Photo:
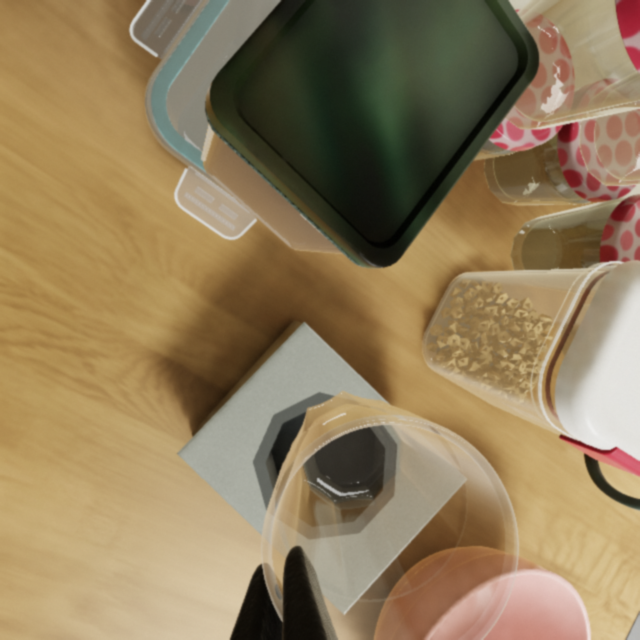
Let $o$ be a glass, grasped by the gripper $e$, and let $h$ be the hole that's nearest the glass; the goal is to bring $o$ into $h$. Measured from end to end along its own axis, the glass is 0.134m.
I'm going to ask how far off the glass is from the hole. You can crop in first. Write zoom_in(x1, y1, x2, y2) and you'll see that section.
zoom_in(230, 310, 560, 640)
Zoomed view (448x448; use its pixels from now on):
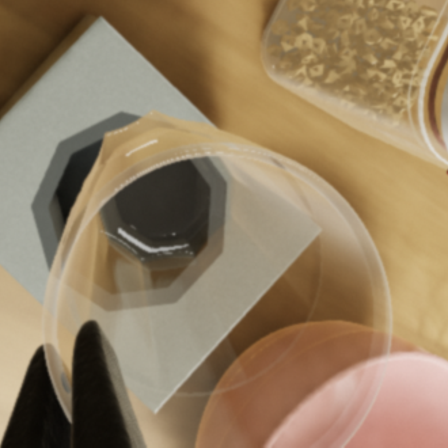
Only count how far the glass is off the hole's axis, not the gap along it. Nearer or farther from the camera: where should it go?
farther
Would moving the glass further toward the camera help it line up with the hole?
No
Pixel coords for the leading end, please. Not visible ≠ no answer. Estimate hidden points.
(160, 185)
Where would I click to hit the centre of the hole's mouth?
(131, 211)
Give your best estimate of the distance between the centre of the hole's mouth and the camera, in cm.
29.2 cm
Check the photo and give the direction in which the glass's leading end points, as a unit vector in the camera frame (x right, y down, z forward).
[-0.04, 0.04, 1.00]
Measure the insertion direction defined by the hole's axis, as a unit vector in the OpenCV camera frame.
[-0.04, 0.04, 1.00]
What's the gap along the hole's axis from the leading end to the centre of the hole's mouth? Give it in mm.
2.0 mm
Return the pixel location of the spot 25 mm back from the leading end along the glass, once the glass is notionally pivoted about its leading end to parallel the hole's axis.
(166, 200)
